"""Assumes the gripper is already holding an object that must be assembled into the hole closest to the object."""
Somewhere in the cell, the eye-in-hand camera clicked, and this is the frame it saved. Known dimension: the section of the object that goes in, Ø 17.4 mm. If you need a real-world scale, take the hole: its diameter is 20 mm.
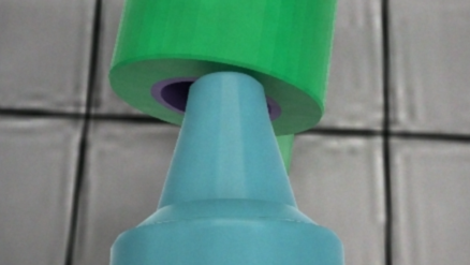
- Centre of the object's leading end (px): (226, 84)
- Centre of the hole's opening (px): (216, 103)
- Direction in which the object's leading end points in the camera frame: [-0.02, -0.95, 0.30]
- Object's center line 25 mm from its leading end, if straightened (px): (200, 242)
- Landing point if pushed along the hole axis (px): (227, 76)
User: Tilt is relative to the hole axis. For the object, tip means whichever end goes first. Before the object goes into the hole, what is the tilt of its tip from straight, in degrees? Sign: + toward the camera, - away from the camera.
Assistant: -3°
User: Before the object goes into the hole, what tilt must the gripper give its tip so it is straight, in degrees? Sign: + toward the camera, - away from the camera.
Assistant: +3°
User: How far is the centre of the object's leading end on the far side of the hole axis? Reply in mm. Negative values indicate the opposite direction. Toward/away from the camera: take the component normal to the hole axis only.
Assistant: -13.9
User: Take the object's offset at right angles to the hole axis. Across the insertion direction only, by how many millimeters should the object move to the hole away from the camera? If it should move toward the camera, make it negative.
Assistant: +13.9 mm
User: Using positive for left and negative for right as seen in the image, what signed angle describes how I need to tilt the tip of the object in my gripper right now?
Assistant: -9°
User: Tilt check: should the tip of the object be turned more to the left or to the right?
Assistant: right
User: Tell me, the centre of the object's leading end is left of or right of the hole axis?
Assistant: Right
